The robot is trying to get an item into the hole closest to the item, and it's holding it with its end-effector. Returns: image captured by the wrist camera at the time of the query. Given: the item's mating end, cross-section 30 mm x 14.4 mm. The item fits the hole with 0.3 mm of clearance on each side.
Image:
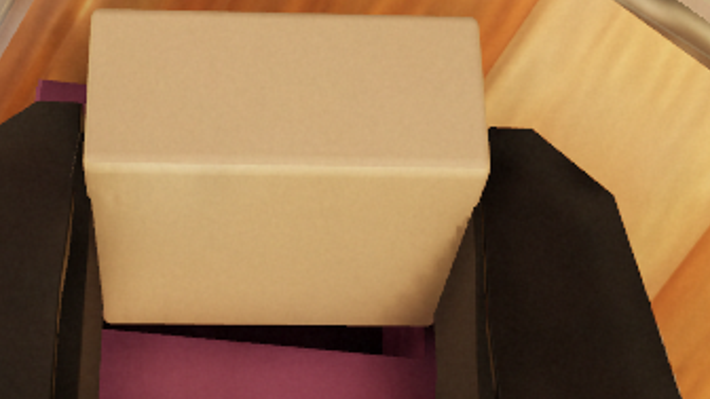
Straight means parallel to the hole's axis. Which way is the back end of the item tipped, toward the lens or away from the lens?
Toward the lens
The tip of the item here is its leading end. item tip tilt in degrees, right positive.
4
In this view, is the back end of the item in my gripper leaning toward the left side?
Yes
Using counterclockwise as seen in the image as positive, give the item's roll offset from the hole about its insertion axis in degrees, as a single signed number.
3
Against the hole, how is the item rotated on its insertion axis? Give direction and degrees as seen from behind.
Anticlockwise 3°
